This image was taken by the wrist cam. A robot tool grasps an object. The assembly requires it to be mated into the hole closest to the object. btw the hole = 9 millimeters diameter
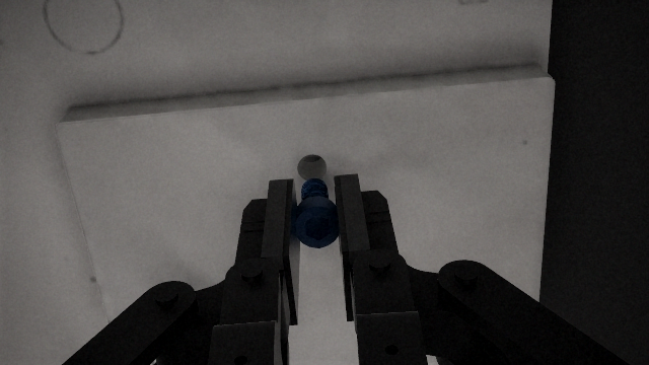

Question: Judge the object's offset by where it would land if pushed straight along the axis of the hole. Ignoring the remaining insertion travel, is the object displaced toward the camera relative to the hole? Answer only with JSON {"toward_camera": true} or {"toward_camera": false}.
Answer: {"toward_camera": false}

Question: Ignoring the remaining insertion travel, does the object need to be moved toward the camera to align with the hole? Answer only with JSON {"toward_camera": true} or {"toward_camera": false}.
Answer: {"toward_camera": true}

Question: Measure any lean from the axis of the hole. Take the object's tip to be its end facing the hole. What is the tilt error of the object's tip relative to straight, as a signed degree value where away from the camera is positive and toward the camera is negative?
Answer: +5°

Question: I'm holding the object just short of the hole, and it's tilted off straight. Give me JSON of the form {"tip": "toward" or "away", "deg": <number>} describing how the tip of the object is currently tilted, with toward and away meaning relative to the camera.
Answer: {"tip": "away", "deg": 5}

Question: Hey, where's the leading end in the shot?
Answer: x=314, y=189

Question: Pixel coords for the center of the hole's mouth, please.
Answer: x=312, y=168

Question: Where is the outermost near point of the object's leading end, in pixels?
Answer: x=313, y=177

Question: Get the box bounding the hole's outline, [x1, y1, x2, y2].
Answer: [298, 155, 326, 181]

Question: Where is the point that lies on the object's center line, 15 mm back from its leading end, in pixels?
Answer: x=316, y=208

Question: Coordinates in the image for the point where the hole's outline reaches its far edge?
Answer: x=313, y=181

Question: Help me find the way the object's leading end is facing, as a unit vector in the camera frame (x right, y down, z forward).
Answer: [-0.05, -0.36, 0.93]

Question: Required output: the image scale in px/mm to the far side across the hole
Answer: 2.9

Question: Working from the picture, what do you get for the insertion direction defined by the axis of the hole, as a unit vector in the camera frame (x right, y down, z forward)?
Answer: [-0.05, -0.44, 0.90]

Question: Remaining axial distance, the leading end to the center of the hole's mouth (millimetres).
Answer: 3 mm

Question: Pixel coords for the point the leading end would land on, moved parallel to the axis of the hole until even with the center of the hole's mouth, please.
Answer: x=313, y=184

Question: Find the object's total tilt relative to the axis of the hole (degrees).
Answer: 5
